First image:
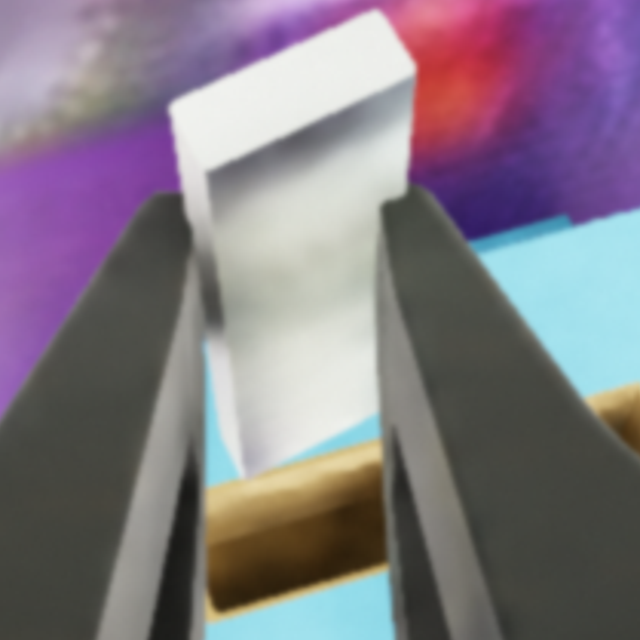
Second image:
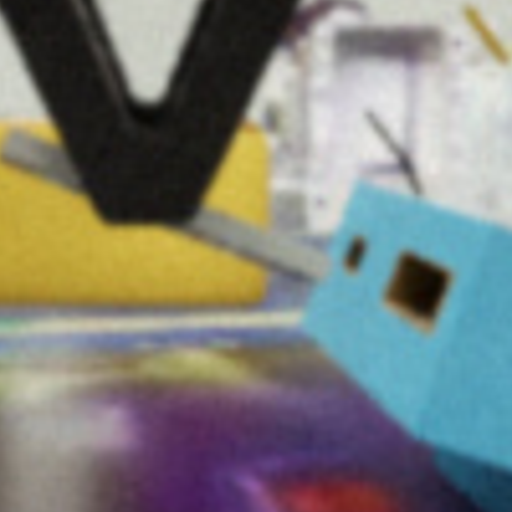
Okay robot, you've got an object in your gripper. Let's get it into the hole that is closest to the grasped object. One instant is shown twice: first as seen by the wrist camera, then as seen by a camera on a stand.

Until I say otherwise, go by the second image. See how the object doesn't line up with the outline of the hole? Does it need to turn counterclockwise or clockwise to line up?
clockwise
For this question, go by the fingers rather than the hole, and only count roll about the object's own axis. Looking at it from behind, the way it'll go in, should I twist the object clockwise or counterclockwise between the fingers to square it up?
clockwise
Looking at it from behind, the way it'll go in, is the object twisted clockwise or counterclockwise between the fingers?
counterclockwise
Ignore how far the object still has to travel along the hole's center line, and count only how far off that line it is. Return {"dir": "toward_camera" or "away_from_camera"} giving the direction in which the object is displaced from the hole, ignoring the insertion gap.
{"dir": "away_from_camera"}
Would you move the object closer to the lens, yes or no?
Yes
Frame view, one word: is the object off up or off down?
down
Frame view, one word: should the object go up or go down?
up
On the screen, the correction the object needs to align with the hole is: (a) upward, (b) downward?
(a) upward
